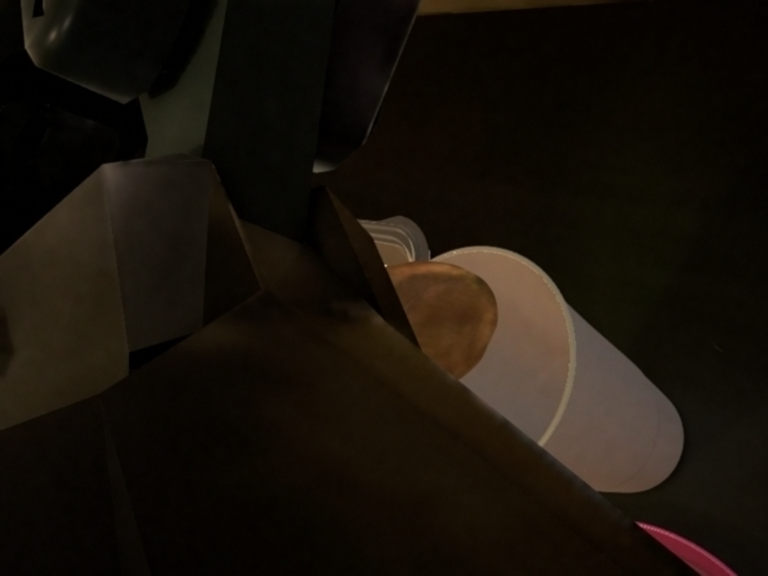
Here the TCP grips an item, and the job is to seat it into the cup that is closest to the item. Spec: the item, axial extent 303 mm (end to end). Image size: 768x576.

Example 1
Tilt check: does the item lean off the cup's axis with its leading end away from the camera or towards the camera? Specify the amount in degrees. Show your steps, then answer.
If it were straight, the item would be seen about 35° from end-on
It's seen about 27° from end-on
Its rear end leans 35 - 27 = 8° towards the camera, so its leading end points away from the camera
Answer: Away, 8°

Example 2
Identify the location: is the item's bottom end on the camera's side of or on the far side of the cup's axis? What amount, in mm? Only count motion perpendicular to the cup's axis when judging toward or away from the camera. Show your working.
Leading end at (484, 339), cup at (458, 362)
Gap along the axis ≈ 8.0 mm
Pushed straight in, it lands at (495, 344)
Its miss has a component of 26.2 px towards the camera
Scale that way ≈ 2.13 px/mm
Offset = 26.2 / 2.13 = 12.3 mm
Answer: Camera's side, 12.3 mm

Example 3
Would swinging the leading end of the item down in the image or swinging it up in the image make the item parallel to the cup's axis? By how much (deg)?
Down, 8°

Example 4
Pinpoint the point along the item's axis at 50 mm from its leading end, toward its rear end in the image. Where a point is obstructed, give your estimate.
(416, 329)

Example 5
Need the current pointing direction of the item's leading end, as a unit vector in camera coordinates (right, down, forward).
[0.55, 0.11, 0.83]

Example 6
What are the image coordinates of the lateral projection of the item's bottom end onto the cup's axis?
(447, 357)
